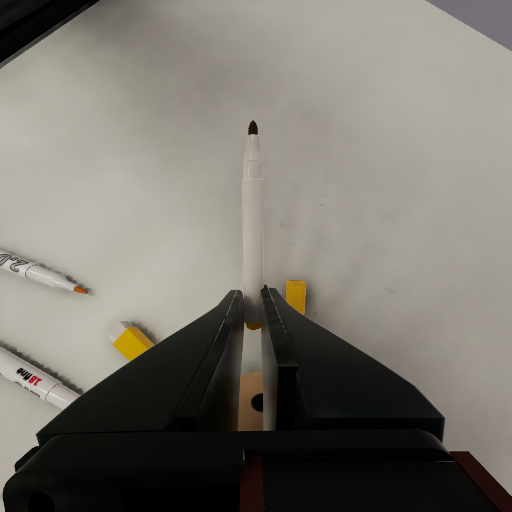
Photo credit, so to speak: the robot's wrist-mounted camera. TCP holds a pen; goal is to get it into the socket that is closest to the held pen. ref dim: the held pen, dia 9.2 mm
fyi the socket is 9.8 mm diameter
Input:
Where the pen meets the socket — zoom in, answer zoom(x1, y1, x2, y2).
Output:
zoom(150, 240, 350, 440)
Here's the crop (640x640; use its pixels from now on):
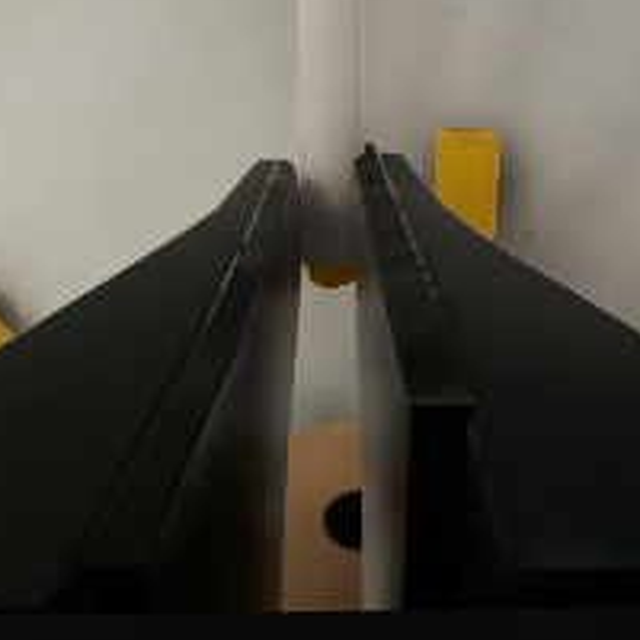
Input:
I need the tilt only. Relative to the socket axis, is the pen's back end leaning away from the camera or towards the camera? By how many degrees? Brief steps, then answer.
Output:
If it were straight, the pen would be seen about 61° from end-on
It's seen about 58° from end-on
Its back end leans 61 - 58 = 3° towards the camera, so its leading end points away from the camera
Final answer: towards, 3 deg
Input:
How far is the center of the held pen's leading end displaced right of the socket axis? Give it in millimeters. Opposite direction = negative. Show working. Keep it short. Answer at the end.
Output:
Leading end at (332, 277), socket at (359, 519)
Gap along the axis ≈ 34.6 mm
Pushed straight in, it lands at (335, 476)
Its miss has a component of 23.3 px left
Scale that way ≈ 6.55 px/mm
Offset = 23.3 / 6.55 = 3.6 mm
Final answer: -3.6
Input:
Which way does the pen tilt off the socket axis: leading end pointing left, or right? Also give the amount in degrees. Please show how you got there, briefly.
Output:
Leading end at (332, 277)
30 mm back along its center line: (331, 83)
If it were straight, that would be at (328, 81)
The difference has a component of 2.9 px right
At about 7.23 px/mm, that's 2.9 / 7.23 = 0.4 mm
Its back end leans asin(0.4 / 30) = 1° that way, so its leading end points left
Final answer: left, 1 deg
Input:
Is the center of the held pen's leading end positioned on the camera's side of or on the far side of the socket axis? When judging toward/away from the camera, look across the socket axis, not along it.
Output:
far side
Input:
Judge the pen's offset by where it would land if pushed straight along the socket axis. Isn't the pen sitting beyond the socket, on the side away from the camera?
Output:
Yes
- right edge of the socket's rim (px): (393, 518)
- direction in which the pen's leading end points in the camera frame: [0.00, 0.97, 0.26]
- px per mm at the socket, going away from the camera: 5.6
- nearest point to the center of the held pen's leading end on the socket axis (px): (357, 307)
